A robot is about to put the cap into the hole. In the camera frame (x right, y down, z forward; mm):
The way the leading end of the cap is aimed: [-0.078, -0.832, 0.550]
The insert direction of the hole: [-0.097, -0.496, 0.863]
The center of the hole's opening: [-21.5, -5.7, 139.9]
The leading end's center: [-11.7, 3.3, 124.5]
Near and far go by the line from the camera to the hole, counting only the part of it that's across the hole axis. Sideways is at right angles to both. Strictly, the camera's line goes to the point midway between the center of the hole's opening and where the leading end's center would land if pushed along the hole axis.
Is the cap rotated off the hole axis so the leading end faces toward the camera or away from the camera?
Toward
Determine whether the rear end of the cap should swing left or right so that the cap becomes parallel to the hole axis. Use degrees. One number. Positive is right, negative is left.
-1.6
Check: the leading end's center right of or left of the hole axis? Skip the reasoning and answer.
Right
